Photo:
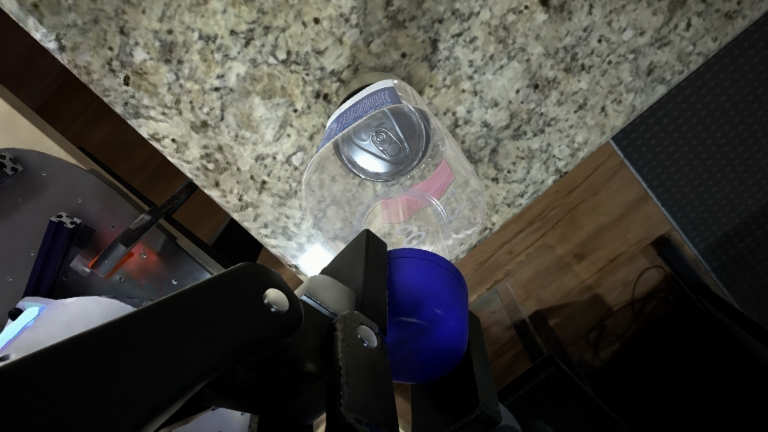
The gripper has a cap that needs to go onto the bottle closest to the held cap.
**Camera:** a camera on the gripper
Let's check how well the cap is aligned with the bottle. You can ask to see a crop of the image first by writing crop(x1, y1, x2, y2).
crop(300, 200, 500, 400)
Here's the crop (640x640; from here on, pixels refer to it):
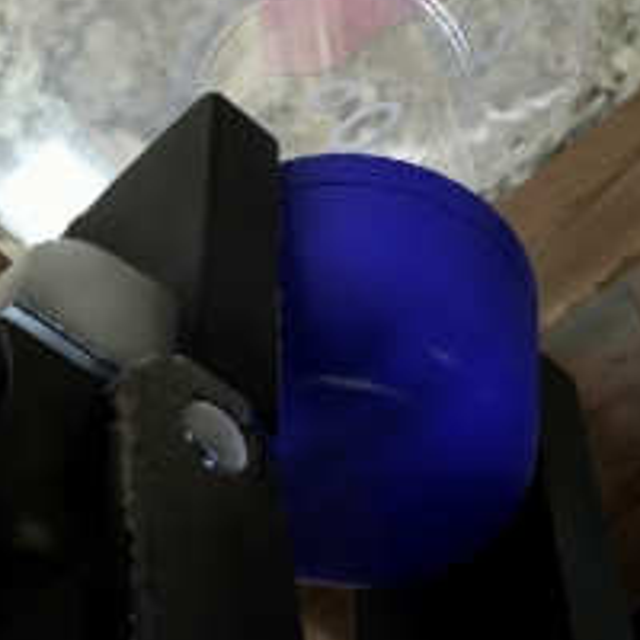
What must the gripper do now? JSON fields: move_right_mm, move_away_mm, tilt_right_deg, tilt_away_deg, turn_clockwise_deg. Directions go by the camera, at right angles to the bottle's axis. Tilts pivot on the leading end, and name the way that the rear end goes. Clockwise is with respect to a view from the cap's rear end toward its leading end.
{"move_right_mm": 0.1, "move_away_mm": -4.0, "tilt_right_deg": 10, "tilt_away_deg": -12, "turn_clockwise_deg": 0}
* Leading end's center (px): [354, 296]
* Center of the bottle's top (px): [337, 194]
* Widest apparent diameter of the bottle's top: 278 px
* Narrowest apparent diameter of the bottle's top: 251 px
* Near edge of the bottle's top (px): [314, 64]
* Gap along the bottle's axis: 12 mm
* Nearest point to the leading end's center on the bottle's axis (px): [348, 254]
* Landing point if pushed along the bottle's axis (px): [343, 233]
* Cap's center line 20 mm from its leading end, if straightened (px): [377, 430]
